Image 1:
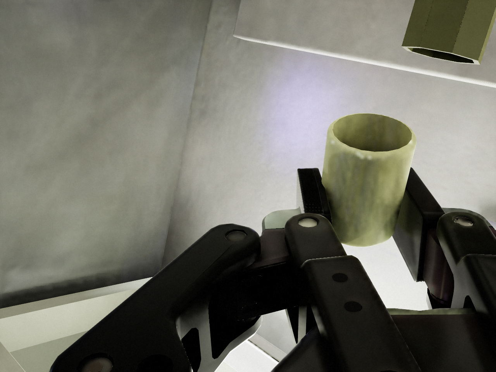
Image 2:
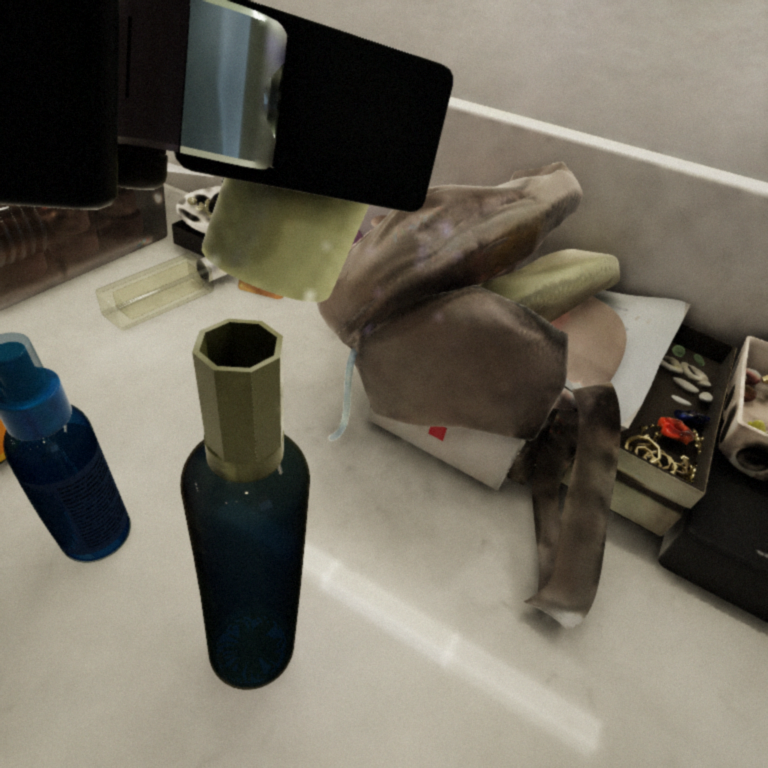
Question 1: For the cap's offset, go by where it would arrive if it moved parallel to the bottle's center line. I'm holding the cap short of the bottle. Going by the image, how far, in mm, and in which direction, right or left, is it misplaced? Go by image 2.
6.3 mm, right
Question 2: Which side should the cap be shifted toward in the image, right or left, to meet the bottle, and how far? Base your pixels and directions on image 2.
Left, 6.3 mm
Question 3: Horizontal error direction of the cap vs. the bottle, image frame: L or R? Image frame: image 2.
R
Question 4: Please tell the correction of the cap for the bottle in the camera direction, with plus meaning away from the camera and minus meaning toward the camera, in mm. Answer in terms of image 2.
+9.9 mm
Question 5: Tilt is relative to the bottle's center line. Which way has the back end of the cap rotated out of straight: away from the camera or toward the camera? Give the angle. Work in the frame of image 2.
Away from the camera, 16.9°
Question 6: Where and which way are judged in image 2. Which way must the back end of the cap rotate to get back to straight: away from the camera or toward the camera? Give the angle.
Toward the camera, 16.9°
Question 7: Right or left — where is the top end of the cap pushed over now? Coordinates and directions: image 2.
It is pushed over to the right.
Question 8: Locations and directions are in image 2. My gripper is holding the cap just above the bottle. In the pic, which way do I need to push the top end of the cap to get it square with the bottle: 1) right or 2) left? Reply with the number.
2
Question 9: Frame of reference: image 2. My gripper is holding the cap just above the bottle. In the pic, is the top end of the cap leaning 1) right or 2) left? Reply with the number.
1
